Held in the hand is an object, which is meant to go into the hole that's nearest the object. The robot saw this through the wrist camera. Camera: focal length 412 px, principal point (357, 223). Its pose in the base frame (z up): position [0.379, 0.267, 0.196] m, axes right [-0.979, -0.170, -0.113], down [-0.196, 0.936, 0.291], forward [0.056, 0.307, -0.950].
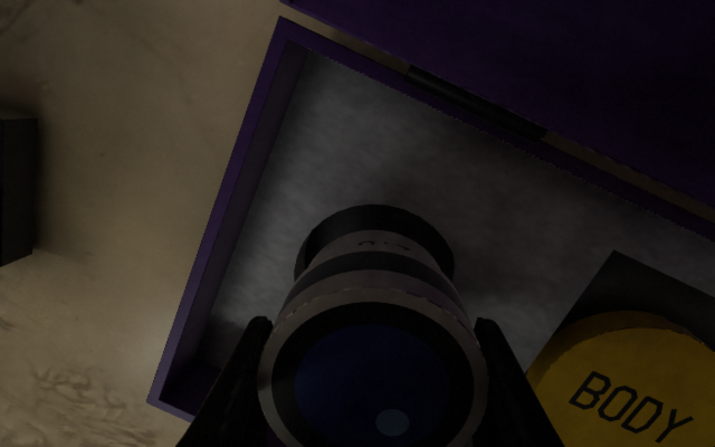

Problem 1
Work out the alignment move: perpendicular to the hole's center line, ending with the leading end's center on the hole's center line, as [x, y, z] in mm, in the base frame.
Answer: [0.5, -2.6, 0.0]
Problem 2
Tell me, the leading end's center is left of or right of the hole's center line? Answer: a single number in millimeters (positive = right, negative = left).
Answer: 0.4
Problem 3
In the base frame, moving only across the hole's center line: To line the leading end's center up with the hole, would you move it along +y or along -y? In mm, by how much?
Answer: -y, 2.6 mm
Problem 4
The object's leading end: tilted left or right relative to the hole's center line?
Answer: Left
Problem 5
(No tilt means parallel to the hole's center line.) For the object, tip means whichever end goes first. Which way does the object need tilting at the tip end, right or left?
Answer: Right
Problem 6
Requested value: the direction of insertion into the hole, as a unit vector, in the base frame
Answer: [0.00, 0.00, -1.00]
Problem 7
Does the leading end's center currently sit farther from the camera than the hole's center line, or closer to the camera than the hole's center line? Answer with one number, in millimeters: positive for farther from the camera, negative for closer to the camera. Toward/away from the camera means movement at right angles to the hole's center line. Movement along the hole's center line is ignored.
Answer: 2.6
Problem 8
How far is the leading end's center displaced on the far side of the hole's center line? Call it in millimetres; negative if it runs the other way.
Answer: 2.6
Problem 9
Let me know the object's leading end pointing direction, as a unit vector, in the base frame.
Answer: [0.07, 0.00, -1.00]
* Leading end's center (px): (373, 297)
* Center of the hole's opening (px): (374, 284)
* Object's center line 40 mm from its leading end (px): (371, 374)
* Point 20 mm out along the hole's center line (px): (369, 312)
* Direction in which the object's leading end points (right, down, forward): [0.05, -0.30, 0.95]
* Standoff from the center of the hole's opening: 5.1 mm
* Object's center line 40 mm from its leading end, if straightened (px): (361, 372)
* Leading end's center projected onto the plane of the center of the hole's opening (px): (374, 291)
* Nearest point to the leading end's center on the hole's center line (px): (373, 290)
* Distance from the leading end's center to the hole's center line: 2.6 mm
